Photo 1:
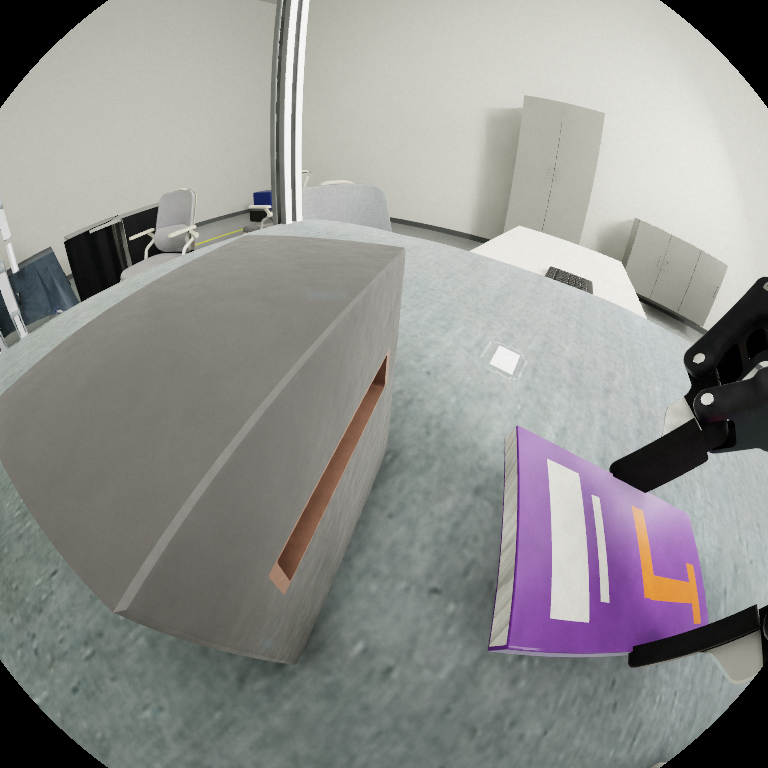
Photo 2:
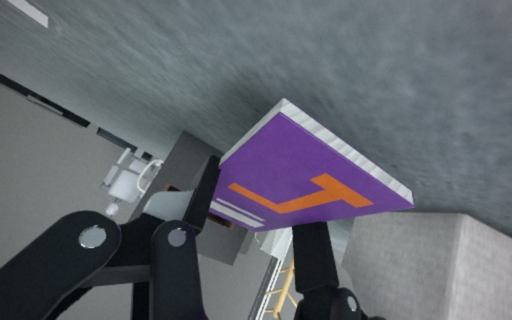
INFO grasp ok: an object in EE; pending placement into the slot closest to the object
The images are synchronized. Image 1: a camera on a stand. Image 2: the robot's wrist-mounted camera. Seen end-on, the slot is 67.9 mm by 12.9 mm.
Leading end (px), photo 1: [509, 522]
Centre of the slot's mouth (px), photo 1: [346, 449]
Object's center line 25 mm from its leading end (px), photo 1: [577, 545]
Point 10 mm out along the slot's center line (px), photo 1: [384, 460]
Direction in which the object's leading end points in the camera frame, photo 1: [-0.90, -0.43, -0.04]
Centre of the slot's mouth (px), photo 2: [201, 208]
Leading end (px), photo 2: [223, 212]
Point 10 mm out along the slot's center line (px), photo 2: [203, 209]
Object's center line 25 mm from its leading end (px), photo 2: [237, 206]
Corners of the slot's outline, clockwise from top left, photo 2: [170, 185], [235, 216], [229, 228], [162, 198]
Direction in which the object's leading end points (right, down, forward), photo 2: [-0.51, 0.36, 0.78]
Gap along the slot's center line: 43 mm
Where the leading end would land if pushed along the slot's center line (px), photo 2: [209, 205]
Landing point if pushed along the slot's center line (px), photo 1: [338, 478]

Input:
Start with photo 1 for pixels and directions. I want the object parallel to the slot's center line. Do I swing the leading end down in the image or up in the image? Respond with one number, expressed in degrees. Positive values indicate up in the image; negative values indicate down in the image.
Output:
-8

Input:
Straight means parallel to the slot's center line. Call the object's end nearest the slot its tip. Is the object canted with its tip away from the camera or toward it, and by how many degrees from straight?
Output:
Tip toward the camera, 16°

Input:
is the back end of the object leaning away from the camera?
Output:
yes

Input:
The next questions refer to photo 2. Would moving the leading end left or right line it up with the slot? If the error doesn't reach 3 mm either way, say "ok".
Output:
Left

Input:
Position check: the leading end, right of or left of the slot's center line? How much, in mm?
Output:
7 mm right

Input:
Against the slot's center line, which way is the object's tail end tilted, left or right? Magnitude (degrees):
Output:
6° right

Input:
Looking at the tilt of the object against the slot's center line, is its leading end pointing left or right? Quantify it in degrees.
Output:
6° left
